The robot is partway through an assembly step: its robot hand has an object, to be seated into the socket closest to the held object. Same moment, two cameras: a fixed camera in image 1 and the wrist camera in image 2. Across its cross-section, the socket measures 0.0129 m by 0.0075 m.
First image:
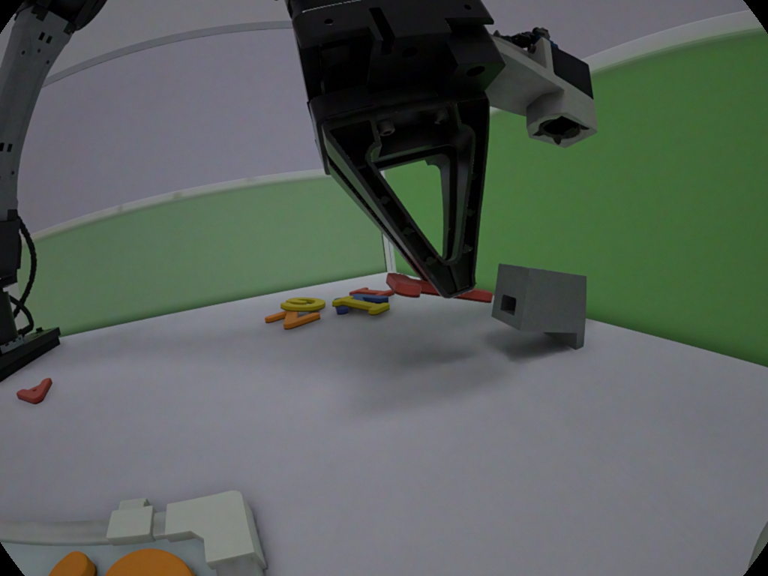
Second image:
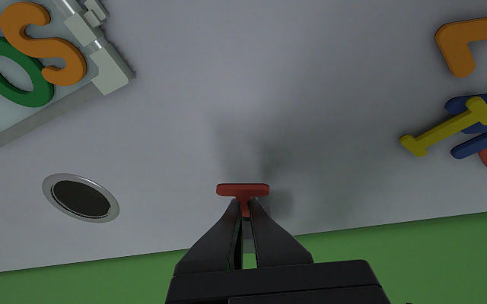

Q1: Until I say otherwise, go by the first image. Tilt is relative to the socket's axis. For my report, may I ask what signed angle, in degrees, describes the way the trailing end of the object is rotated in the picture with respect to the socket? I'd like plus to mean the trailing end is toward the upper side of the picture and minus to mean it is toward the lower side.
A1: +3°

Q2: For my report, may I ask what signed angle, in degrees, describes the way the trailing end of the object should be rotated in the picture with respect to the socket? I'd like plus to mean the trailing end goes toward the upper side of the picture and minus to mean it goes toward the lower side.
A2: -3°

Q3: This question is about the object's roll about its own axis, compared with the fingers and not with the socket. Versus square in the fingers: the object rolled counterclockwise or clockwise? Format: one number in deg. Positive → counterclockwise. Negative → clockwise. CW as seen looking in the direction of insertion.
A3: -7

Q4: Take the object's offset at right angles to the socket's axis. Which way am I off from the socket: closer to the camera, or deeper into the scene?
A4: Closer to the camera.
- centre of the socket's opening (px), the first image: (508, 304)
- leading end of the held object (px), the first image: (491, 296)
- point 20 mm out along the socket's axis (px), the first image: (468, 301)
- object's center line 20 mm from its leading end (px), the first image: (447, 290)
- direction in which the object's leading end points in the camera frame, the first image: [0.98, 0.14, 0.14]
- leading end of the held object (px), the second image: (247, 214)
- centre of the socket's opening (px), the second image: (251, 216)
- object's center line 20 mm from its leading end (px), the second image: (244, 203)
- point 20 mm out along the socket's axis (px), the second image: (249, 204)
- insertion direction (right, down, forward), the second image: [0.10, 0.62, 0.78]
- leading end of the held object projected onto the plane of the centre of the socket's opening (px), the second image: (248, 220)
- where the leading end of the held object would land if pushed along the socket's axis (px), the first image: (511, 298)
